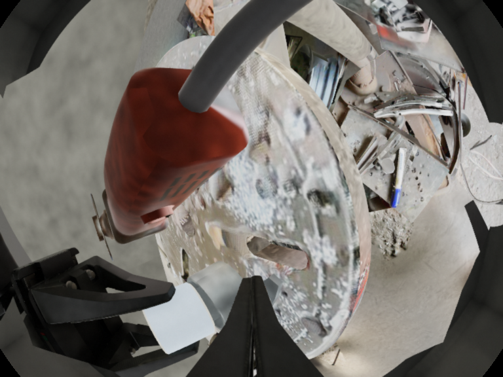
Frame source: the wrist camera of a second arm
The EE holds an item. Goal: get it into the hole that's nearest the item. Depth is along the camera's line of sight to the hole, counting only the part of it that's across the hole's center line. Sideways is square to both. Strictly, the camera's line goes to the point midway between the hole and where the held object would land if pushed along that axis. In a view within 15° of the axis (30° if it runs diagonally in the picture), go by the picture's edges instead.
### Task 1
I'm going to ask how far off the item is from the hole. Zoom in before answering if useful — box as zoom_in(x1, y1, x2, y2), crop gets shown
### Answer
zoom_in(140, 257, 260, 377)
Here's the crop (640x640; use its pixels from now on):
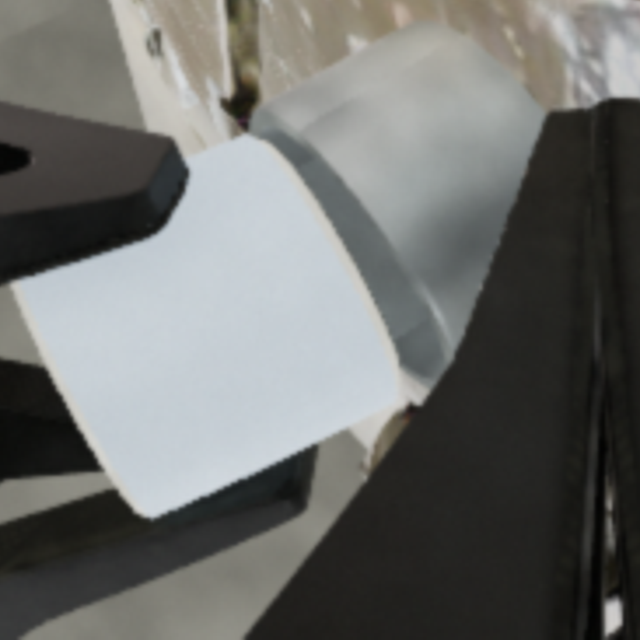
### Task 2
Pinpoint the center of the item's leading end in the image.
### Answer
x=325, y=265
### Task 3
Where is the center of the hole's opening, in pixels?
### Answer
x=346, y=257
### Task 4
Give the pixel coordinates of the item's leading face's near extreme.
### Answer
x=351, y=249
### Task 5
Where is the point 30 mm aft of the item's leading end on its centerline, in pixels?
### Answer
x=82, y=371
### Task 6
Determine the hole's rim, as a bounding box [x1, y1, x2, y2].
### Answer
[259, 125, 445, 380]
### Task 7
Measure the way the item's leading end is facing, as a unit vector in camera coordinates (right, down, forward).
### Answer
[0.78, -0.22, 0.59]
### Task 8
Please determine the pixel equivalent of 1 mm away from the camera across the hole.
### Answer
2.0
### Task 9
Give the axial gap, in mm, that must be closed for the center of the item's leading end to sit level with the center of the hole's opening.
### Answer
2.7 mm
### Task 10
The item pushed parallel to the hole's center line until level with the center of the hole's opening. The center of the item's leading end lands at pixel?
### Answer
x=344, y=253
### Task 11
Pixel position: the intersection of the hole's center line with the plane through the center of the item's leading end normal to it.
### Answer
x=326, y=269
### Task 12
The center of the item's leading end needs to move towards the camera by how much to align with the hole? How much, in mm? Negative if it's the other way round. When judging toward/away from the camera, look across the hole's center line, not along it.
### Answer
-0.5
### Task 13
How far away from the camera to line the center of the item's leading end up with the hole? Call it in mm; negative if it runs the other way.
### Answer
0.5
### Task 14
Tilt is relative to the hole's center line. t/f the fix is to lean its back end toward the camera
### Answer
true
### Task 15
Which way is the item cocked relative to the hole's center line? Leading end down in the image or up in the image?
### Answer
Down
